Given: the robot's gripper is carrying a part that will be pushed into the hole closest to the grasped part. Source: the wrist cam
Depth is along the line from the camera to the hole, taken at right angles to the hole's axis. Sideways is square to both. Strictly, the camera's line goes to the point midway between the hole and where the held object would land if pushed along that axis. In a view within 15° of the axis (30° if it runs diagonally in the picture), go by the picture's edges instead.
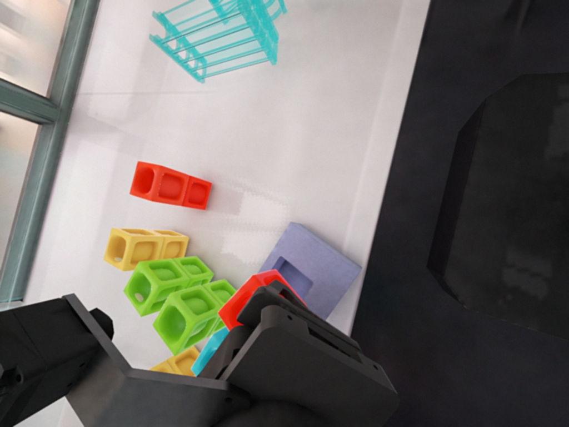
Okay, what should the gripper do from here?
Swing the part's tail end 3° to the far side, pivoting on its leading end. Twist it 10° counterclockwise, as seen from its tail end. Shift the part 9.6 mm toward the top of the picture. Then slide it straight in.

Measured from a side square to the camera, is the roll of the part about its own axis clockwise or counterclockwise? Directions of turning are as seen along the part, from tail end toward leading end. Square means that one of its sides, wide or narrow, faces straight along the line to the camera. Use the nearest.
counterclockwise
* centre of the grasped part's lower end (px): (275, 303)
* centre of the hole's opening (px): (285, 285)
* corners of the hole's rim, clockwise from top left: (280, 255), (314, 282), (290, 317), (258, 288)
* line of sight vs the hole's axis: 25°
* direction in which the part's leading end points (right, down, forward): [0.35, 0.13, 0.93]
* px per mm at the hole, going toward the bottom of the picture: 1.0
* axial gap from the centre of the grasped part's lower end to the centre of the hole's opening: 34.9 mm
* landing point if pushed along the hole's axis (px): (289, 294)
